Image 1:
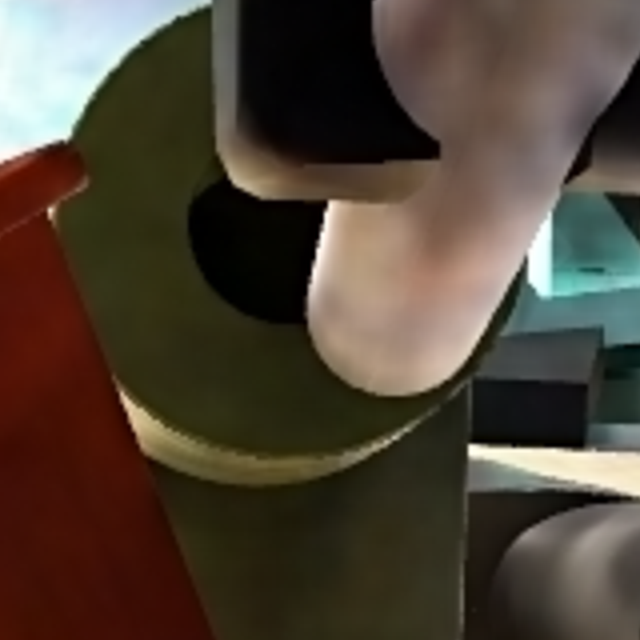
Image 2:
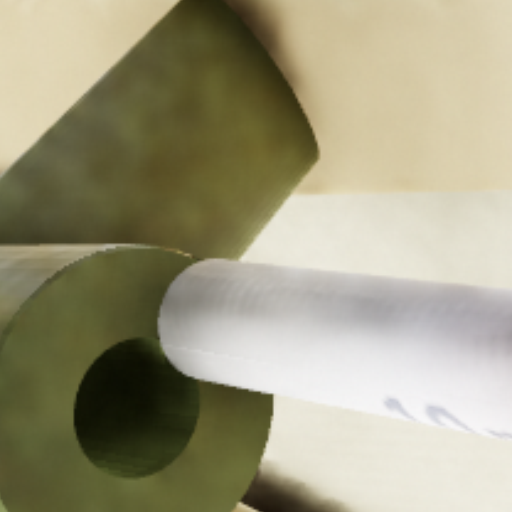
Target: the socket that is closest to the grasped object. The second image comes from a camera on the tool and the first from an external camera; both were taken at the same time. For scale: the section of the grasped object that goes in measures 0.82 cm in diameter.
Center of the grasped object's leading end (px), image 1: (394, 310)
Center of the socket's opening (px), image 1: (290, 222)
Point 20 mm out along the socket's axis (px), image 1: (320, 178)
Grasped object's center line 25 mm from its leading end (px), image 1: (419, 245)
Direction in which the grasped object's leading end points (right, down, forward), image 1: [0.12, 0.05, 0.99]
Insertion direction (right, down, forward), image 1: [0.08, 0.03, 1.00]
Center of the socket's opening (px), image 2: (138, 407)
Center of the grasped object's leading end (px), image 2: (208, 318)
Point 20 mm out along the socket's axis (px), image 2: (296, 428)
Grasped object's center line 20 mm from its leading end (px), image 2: (382, 344)
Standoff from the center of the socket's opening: 7.6 mm
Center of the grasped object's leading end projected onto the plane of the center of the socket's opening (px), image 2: (152, 315)
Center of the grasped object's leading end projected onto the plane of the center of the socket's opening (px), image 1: (380, 322)
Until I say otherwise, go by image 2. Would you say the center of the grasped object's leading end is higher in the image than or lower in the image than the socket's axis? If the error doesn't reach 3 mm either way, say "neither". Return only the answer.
Higher
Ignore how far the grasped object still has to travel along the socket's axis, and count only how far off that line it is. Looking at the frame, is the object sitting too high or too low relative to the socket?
Too high
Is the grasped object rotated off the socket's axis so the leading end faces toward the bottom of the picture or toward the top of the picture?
Up
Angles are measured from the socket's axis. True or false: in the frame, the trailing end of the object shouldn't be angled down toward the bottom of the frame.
True
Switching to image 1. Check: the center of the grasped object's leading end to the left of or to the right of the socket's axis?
Right
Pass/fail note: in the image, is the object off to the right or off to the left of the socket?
Off to the right
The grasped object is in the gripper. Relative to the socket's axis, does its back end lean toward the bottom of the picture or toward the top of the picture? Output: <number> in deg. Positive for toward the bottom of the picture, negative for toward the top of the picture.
-2
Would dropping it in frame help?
No
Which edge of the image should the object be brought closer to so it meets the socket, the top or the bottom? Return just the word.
top
